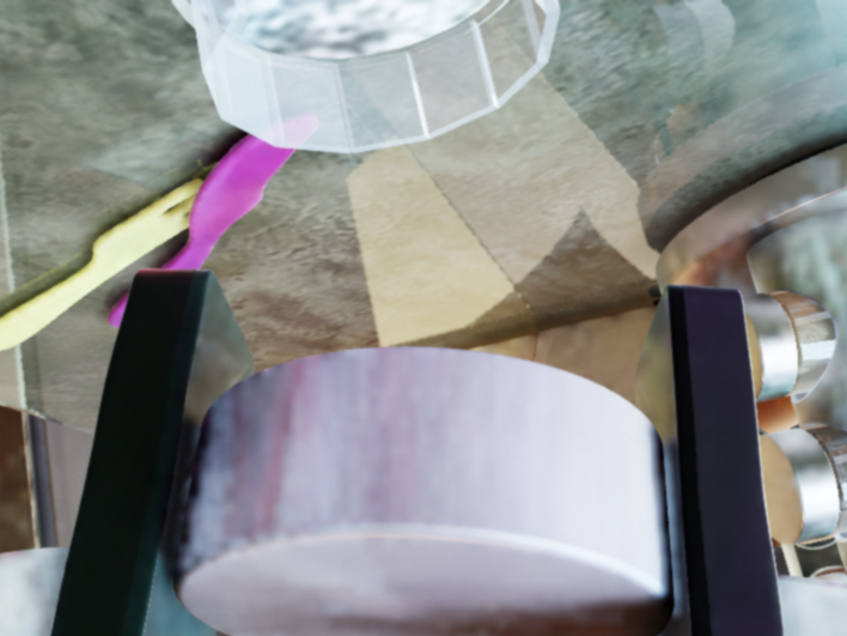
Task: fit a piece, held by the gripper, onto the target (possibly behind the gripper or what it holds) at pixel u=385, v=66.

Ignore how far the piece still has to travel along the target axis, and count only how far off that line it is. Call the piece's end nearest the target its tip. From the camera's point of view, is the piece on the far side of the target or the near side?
The far side
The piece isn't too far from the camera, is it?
Yes, it is.
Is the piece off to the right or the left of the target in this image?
The left
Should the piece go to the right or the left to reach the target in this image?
The right
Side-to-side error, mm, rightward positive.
-4 mm
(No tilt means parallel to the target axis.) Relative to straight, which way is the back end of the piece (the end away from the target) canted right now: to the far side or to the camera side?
Camera side
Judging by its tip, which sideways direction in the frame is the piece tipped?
Right
